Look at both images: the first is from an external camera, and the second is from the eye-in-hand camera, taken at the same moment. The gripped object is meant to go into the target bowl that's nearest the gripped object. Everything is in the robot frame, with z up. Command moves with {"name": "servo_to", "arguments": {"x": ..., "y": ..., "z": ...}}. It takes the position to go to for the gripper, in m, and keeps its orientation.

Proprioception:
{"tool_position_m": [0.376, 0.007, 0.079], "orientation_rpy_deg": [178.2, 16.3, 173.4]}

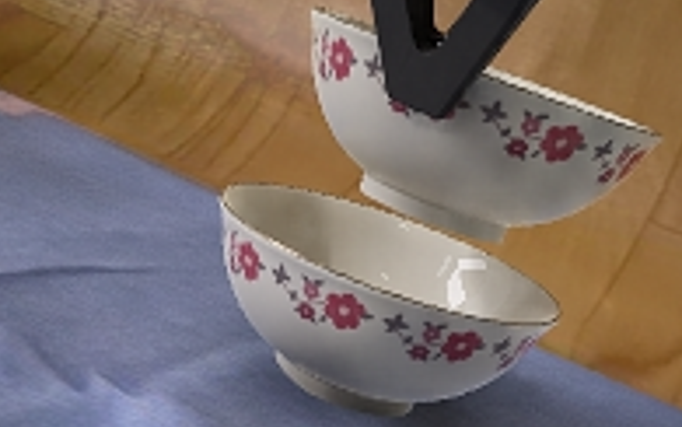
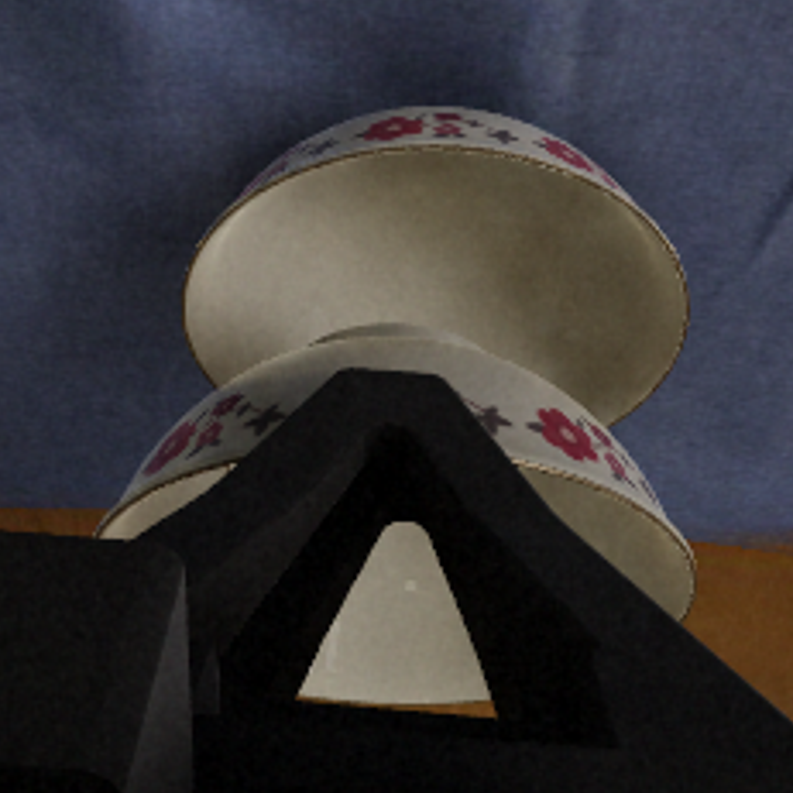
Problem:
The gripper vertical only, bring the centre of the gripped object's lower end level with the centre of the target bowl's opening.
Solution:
{"name": "servo_to", "arguments": {"x": 0.376, "y": 0.007, "z": 0.067}}
